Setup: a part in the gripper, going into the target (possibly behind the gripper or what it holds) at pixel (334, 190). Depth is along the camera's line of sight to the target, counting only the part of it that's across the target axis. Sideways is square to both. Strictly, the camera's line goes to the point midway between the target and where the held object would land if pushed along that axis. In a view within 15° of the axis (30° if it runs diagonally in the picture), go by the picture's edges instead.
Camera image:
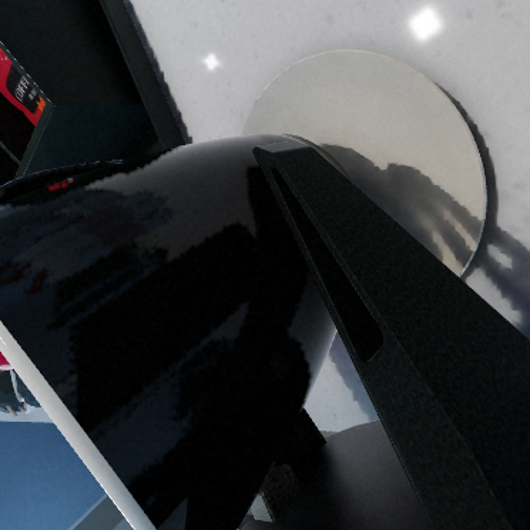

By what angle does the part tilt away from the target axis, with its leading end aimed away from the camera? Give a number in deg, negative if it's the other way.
-8

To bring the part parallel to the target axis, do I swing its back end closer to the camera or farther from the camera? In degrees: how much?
Closer, 8 degrees

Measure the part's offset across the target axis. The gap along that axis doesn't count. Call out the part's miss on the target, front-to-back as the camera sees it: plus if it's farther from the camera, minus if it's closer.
+12.2 mm

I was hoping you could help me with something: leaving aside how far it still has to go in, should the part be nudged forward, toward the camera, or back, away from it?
forward

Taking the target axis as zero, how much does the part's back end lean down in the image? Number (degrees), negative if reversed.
11

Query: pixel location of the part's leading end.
(296, 204)

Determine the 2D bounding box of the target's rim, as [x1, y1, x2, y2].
[241, 58, 475, 310]

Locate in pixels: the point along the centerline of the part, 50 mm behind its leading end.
(205, 281)

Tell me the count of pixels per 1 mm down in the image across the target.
2.3

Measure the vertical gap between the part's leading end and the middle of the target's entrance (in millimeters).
13.0 mm

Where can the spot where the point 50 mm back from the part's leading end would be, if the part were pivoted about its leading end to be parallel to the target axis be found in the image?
(201, 249)
